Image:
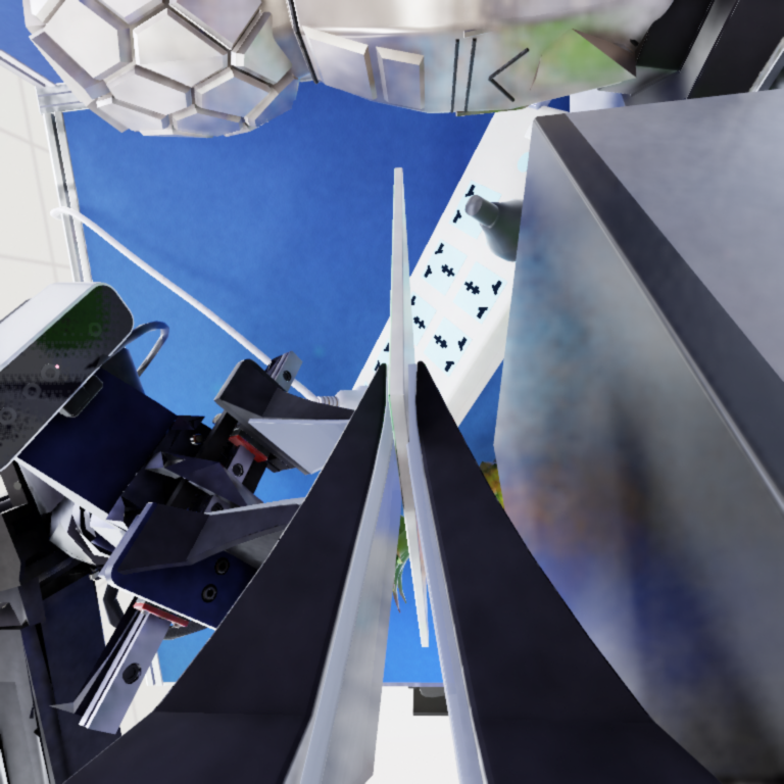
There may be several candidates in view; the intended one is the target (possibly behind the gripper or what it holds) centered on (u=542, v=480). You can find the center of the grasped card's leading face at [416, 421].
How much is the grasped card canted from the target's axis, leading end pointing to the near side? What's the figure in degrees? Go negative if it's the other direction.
-1
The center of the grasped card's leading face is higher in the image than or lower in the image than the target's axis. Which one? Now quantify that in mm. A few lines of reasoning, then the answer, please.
Leading end at [416, 421], target at [542, 480]
Gap along the axis ≈ 35.8 mm
Pushed straight on, it lands at [532, 414]
Its miss has a component of 66.2 px toward the top of the picture
Scale that way ≈ 3.37 px/mm
Offset = 66.2 / 3.37 = 19.6 mm
So: Higher, 19.6 mm
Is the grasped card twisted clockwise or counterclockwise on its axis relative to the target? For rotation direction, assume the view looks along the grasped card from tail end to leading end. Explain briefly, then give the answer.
Across its leading end, its midline runs from [413, 330] to [421, 573]
Matched to the target, that would run from [412, 324] to [422, 577]
So it's rolled about 3° counterclockwise
So: Counterclockwise
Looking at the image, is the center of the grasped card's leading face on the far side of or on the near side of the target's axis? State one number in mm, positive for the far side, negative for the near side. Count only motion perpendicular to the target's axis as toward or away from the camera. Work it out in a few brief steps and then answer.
Leading end at [416, 421], target at [542, 480]
Gap along the axis ≈ 35.8 mm
Pushed straight on, it lands at [532, 414]
Its miss has a component of 4.1 px to the far side
Scale that way ≈ 0.79 px/mm
Offset = 4.1 / 0.79 = 5.2 mm
So: 5.2
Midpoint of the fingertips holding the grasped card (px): [407, 379]
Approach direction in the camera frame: [0.99, -0.06, -0.09]
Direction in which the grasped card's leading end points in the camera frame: [1.00, -0.05, -0.07]
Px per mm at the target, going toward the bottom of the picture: 3.5
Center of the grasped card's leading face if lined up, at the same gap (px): [419, 485]
